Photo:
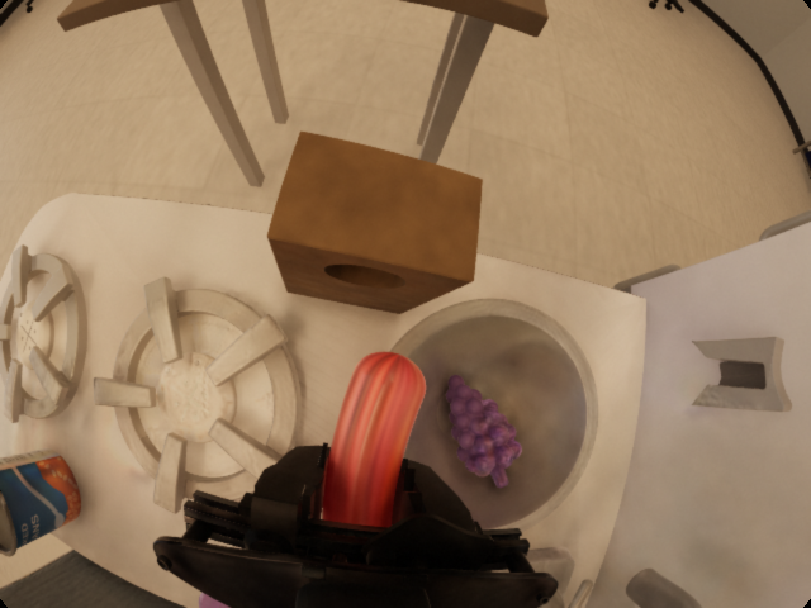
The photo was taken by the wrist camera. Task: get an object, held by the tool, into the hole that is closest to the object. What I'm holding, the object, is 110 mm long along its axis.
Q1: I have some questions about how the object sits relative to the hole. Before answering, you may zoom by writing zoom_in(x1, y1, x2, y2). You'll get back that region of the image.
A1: zoom_in(230, 230, 580, 580)
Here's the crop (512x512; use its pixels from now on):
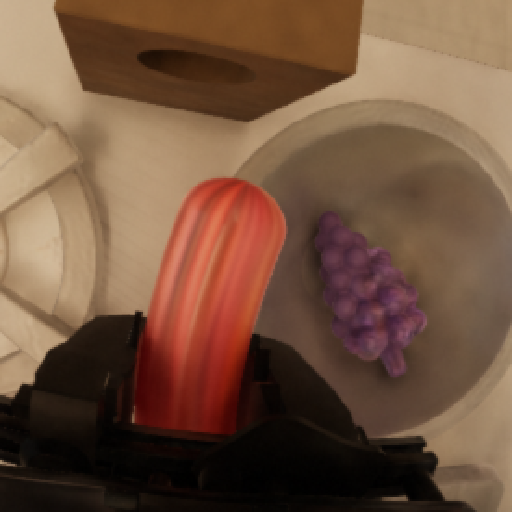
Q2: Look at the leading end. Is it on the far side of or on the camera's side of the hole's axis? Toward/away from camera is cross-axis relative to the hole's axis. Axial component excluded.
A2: camera's side
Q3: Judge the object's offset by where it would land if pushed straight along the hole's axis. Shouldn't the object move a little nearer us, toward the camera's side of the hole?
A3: No
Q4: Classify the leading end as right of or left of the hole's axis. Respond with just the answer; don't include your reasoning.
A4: right
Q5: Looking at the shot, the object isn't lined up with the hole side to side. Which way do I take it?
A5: Left
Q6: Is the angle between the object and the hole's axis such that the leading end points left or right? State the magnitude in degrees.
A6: left, 1°
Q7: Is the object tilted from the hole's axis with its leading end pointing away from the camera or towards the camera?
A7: towards
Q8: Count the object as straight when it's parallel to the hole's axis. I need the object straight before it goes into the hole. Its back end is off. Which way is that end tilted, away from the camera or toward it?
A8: Away from the camera.
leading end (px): [234, 177]
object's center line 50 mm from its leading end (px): [207, 372]
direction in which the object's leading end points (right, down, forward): [0.14, -0.99, 0.10]
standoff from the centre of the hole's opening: 26.1 mm
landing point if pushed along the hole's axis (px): [250, 71]
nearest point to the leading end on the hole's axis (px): [178, 169]
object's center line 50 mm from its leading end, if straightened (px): [204, 378]
